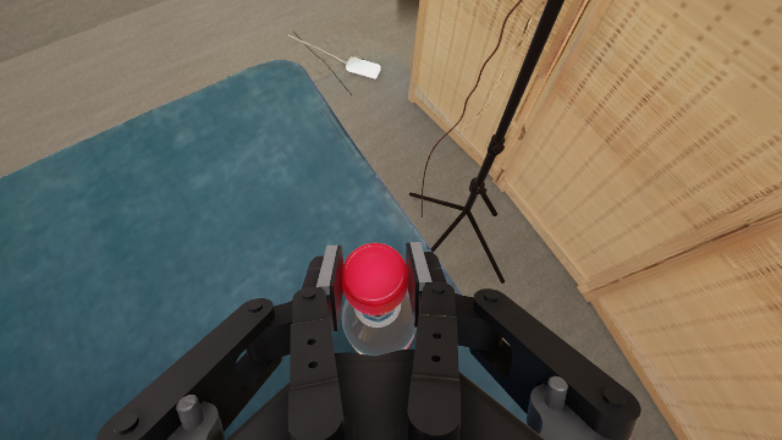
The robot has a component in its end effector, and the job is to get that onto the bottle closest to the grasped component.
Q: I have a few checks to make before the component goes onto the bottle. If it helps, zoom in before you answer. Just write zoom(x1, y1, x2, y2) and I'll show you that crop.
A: zoom(280, 220, 410, 350)
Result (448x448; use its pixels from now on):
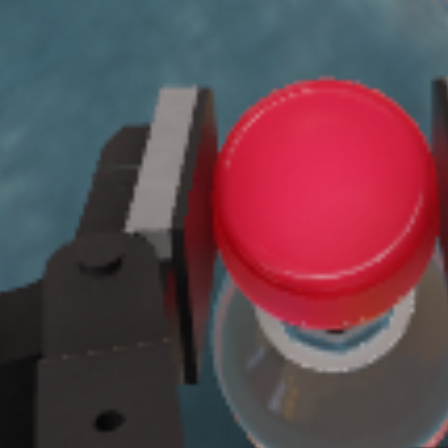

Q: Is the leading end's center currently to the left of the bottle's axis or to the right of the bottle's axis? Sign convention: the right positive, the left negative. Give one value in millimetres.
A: +1.4

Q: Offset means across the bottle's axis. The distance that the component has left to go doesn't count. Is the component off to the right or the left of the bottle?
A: It's off to the right.

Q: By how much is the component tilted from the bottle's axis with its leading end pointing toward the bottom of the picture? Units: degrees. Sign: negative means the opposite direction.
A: +2

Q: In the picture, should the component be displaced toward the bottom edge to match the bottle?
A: No

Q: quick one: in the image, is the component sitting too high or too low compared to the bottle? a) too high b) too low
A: b

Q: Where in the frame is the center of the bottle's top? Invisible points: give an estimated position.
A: [331, 268]

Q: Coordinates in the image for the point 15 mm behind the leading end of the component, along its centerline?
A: [325, 185]

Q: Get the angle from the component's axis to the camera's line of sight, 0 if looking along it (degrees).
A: 15°

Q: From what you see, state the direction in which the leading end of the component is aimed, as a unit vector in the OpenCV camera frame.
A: [-0.02, 0.42, 0.91]

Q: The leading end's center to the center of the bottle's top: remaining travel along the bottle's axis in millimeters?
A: Hard to tell when looking along the axis: roughly 39 to 64 mm. A look from the side would settle it.

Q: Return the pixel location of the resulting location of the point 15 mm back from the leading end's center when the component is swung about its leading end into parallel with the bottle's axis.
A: [323, 188]

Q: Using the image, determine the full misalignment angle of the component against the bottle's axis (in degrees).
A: 2°
